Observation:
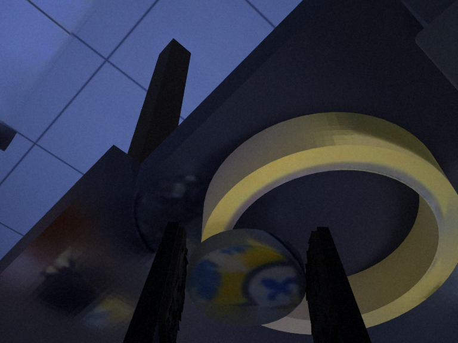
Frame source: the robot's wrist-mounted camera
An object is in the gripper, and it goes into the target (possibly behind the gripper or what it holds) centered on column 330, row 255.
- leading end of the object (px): (245, 267)
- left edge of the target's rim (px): (227, 267)
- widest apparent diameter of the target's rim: 215 px
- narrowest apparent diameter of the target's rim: 148 px
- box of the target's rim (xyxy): [227, 170, 438, 320]
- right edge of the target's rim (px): (439, 242)
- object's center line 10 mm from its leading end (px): (245, 288)
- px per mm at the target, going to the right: 2.6
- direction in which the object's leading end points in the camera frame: [0.03, -0.58, 0.81]
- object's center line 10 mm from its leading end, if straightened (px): (246, 288)
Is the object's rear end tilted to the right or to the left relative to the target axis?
left
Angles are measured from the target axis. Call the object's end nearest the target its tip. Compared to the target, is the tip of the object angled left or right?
Right.
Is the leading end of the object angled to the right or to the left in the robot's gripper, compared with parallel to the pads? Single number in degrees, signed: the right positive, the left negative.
0
